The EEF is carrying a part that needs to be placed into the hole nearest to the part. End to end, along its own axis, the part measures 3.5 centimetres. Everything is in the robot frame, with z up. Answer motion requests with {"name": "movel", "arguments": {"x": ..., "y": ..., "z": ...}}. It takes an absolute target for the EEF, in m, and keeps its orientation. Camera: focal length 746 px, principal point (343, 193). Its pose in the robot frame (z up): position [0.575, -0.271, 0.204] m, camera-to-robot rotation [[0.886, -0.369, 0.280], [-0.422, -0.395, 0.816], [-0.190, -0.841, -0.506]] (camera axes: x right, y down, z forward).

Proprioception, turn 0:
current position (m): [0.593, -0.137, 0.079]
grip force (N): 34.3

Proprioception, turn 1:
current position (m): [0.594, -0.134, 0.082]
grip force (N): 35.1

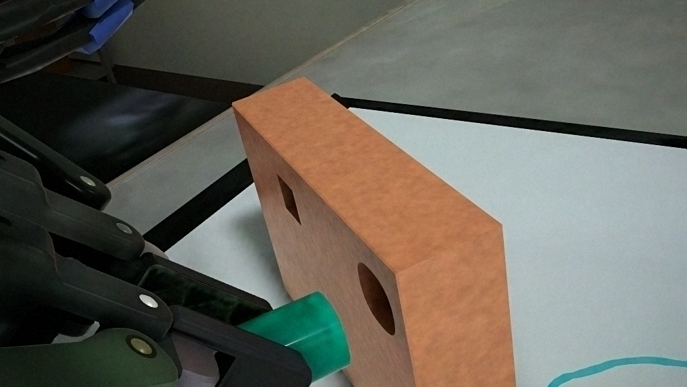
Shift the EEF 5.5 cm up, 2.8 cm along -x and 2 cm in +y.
{"name": "movel", "arguments": {"x": 0.566, "y": -0.114, "z": 0.137}}
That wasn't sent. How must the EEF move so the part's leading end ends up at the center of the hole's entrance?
{"name": "movel", "arguments": {"x": 0.608, "y": -0.128, "z": 0.080}}
